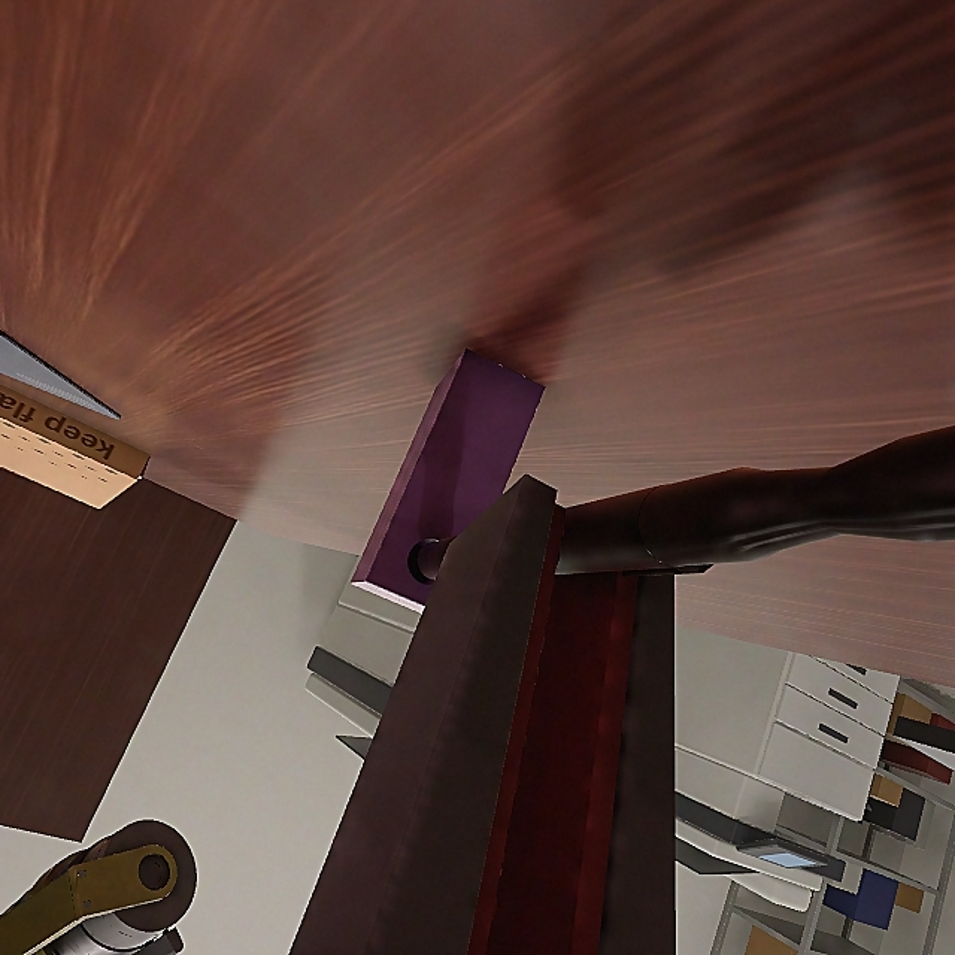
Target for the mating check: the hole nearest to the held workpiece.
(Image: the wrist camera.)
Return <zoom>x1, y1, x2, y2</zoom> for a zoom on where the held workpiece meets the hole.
<zoom>360, 490, 510, 640</zoom>
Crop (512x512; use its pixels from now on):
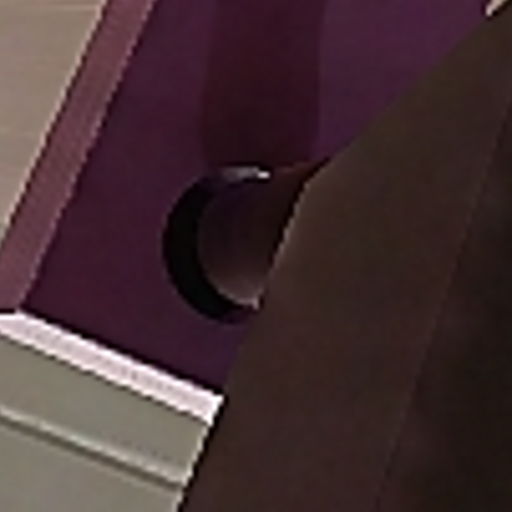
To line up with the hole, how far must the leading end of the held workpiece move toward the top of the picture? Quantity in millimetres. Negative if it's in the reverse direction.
-0.1
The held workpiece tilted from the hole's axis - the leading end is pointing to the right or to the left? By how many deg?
left, 6 degrees
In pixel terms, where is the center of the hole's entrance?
(240, 246)
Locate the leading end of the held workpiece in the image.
(255, 241)
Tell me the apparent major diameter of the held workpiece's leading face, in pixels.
130 px
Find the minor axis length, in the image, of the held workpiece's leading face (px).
123 px
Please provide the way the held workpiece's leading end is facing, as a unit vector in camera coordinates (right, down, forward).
[-0.34, 0.15, 0.93]
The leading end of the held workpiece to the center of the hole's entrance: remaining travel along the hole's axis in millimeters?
Can't tell exactly when looking along the axis: probably 0 to 7 mm. A look from the side would help.
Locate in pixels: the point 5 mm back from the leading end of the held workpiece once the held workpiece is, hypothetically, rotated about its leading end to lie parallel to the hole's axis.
(271, 238)
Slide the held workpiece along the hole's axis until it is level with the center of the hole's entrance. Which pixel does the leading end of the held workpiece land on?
(244, 243)
